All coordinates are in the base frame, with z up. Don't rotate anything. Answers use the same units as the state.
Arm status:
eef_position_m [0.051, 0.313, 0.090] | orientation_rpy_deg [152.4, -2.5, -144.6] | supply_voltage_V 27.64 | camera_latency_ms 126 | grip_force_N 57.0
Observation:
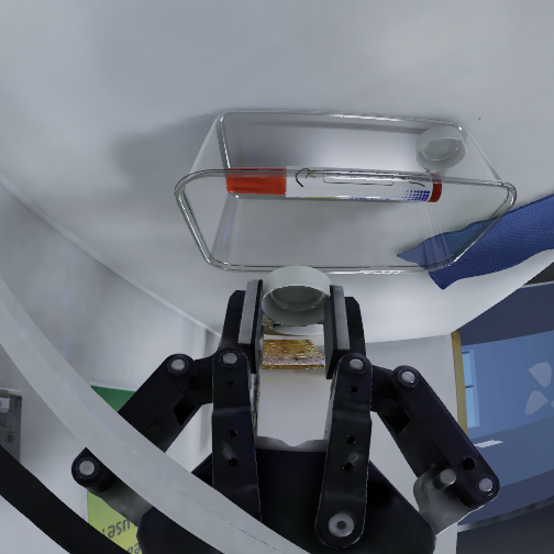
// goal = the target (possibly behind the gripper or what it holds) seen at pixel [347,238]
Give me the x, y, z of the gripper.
[0.051, 0.313, 0.090]
